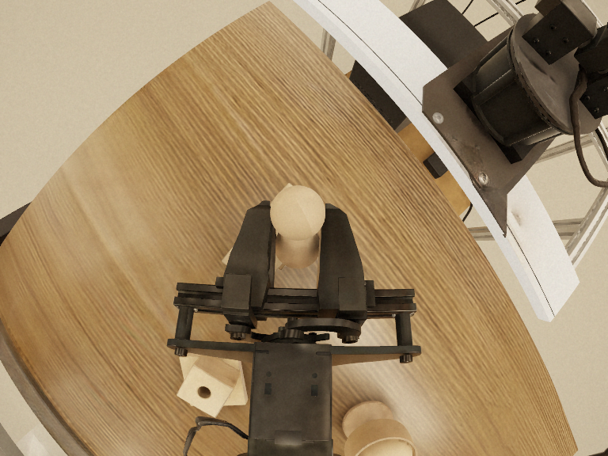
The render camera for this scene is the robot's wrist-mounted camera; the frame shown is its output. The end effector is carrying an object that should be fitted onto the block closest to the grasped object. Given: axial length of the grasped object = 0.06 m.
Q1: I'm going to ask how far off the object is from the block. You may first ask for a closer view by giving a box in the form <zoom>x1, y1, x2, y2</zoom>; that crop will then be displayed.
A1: <zoom>180, 140, 430, 390</zoom>
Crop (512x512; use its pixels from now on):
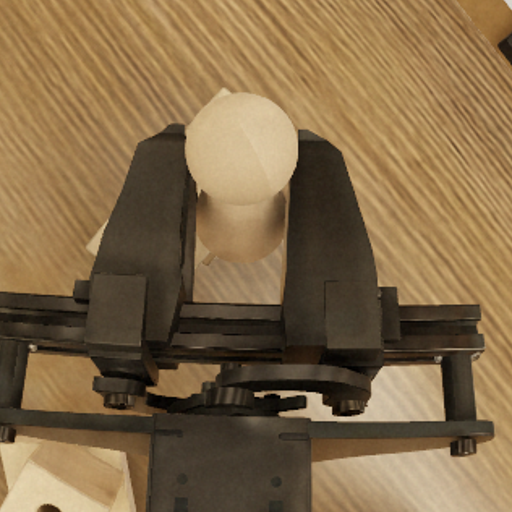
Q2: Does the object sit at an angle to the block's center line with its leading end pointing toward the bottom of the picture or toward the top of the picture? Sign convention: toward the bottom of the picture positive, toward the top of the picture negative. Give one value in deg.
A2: 15
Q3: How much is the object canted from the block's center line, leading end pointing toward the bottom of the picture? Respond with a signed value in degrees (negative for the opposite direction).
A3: 15
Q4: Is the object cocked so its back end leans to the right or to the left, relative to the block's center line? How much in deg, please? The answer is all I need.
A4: 0°
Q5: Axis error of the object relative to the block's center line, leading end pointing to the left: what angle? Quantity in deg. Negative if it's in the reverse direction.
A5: 0
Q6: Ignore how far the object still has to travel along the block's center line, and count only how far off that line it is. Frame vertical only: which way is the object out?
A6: Toward the bottom
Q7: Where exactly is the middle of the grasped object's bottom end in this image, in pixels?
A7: (241, 216)
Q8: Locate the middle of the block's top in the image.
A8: (190, 199)
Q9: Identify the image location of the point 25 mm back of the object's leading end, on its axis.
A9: (241, 188)
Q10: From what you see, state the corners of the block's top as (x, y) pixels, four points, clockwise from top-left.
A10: (223, 85), (299, 150), (158, 313), (83, 247)
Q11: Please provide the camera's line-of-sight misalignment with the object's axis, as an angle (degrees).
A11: 14°
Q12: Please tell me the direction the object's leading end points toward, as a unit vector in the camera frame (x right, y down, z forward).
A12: [-0.02, 0.30, 0.95]
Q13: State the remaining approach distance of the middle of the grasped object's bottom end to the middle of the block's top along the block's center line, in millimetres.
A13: Hard to tell when looking along the axis: about 9 to 28 mm. A side view would help.
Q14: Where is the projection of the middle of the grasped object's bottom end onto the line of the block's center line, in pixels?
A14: (185, 198)
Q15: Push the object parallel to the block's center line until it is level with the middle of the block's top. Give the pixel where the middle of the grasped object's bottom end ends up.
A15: (241, 215)
